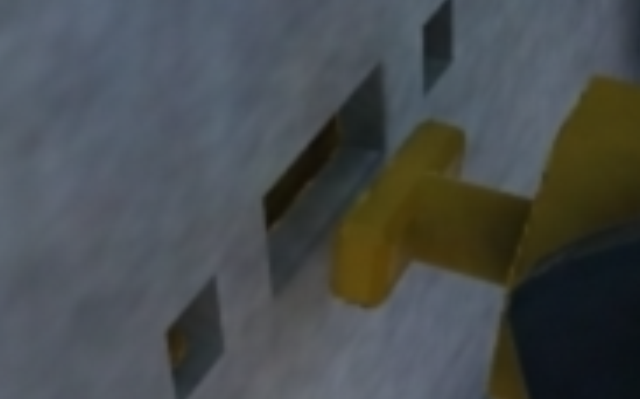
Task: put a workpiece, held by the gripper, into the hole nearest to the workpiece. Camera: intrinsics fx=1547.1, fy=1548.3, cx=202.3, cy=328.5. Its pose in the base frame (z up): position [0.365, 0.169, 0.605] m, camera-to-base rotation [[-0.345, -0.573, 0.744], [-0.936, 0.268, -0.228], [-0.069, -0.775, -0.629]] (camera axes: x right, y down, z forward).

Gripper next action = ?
Swing the workpiece's tail end 4° toward the top of the picture and 7° to the near side, pivoting on its leading end. Twist it 6° counterclockwise, as seen from its tail end. Shift the workpiece 0.15 cm toward the top of the picture and 0.23 cm to the far side. Then slide it straight in.
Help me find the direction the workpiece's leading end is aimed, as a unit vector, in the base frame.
[0.71, 0.70, 0.09]
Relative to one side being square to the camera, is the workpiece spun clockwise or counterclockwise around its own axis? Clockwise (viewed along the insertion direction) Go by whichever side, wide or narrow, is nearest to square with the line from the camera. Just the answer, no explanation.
Counterclockwise
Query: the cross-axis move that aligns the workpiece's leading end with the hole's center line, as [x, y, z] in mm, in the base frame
[1.8, -2.1, -0.2]
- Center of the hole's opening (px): [331, 175]
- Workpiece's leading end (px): [373, 203]
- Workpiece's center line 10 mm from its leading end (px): [497, 237]
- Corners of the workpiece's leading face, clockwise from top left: [420, 111], [409, 185], [322, 303], [332, 223]
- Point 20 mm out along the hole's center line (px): [573, 223]
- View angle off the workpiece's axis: 76°
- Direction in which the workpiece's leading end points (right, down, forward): [-0.90, -0.29, 0.32]
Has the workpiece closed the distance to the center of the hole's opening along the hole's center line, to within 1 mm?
No
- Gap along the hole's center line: 0.49 cm
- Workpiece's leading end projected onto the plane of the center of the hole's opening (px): [317, 191]
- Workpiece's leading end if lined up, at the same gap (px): [387, 186]
